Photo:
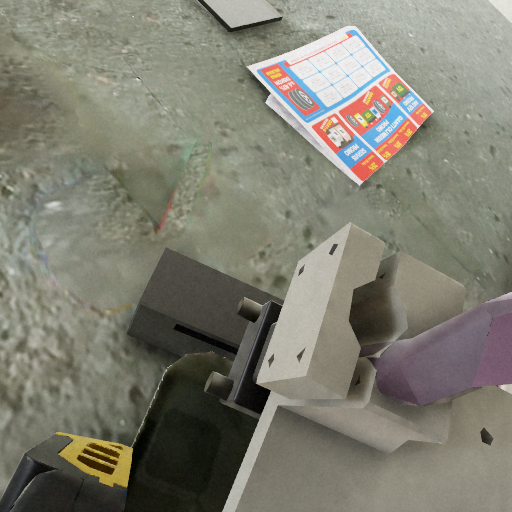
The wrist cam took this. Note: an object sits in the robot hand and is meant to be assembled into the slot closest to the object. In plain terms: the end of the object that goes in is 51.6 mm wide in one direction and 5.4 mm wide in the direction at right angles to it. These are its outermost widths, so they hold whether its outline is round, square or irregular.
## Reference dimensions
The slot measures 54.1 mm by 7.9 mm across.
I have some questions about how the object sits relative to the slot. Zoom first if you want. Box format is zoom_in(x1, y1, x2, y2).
zoom_in(80, 212, 380, 512)
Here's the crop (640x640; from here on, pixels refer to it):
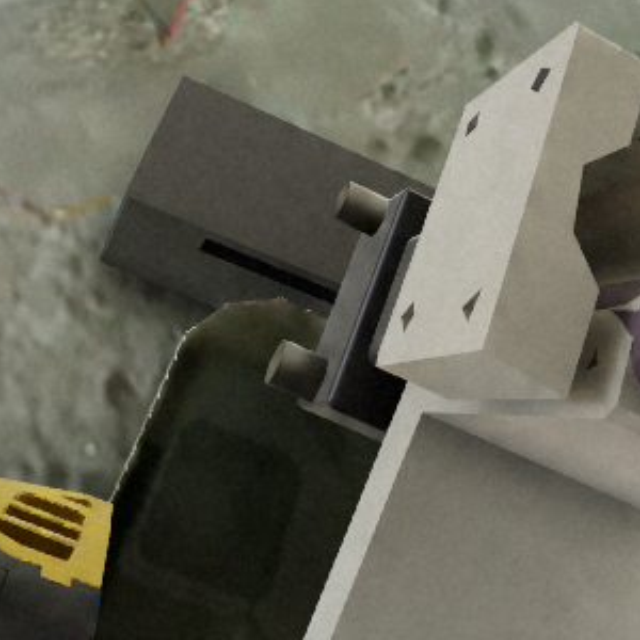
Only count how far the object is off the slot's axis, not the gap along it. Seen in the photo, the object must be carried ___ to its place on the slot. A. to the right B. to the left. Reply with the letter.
B
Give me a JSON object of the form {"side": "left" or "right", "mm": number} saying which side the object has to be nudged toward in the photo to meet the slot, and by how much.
{"side": "left", "mm": 5.4}
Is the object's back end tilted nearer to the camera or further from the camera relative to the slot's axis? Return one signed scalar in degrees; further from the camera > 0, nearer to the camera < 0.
1
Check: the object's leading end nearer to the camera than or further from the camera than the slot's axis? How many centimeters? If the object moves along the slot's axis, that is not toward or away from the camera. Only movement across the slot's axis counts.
0.02 cm further
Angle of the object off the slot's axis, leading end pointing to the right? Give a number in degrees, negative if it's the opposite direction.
1
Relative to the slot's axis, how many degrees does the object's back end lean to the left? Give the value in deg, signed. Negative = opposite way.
1
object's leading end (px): (325, 320)
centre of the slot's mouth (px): (311, 288)
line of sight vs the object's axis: 71°
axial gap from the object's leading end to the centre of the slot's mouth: 0.62 cm
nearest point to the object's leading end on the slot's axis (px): (303, 313)
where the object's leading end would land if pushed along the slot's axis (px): (333, 295)
